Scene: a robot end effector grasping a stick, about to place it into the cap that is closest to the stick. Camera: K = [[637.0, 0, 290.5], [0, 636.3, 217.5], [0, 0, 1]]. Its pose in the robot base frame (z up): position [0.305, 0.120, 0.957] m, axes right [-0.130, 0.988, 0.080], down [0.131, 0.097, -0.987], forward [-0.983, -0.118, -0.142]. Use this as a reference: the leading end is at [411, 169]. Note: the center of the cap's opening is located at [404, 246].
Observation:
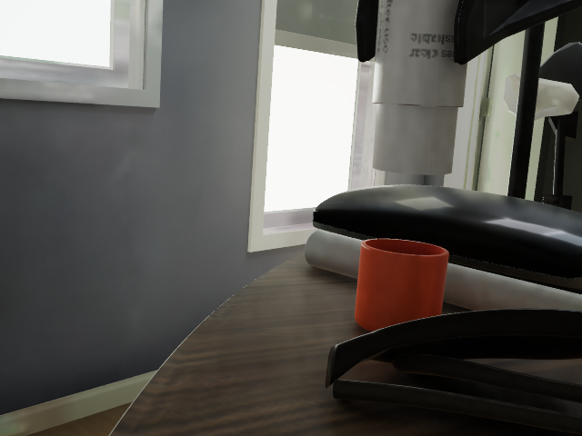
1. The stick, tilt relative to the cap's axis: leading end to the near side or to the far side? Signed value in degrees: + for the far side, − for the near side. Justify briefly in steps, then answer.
If it were straight, the stick would be seen about 87° from end-on
It's seen about 84° from end-on
Its rear end leans 87 - 84 = 3° to the near side, so its leading end points to the far side
So: 3
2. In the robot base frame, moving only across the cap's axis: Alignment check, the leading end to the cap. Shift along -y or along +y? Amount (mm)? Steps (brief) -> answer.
Move right ≈ 0.4 mm, along [0.06, 1.00, 0.00]
Move to the far side ≈ -0.2 mm, along [-1.00, 0.06, 0.00]
y: 0.4 × 1.0 + -0.2 × 0.06 = 0.4 mm
So: +y, 0.4 mm
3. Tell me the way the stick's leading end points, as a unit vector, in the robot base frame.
[-0.06, 0.03, -1.00]
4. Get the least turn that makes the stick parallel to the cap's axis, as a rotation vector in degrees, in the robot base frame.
[-2, -3, 0]
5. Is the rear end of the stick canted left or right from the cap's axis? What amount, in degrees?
left, 1 degree
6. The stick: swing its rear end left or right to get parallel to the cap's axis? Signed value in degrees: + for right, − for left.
1
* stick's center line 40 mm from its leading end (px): [422, 31]
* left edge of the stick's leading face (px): [372, 167]
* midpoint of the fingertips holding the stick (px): [411, 40]
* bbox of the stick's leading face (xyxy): [372, 164, 451, 174]
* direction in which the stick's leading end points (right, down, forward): [-0.04, 0.98, 0.20]
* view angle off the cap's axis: 80 degrees
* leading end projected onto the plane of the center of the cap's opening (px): [403, 246]
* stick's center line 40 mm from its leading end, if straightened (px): [426, 32]
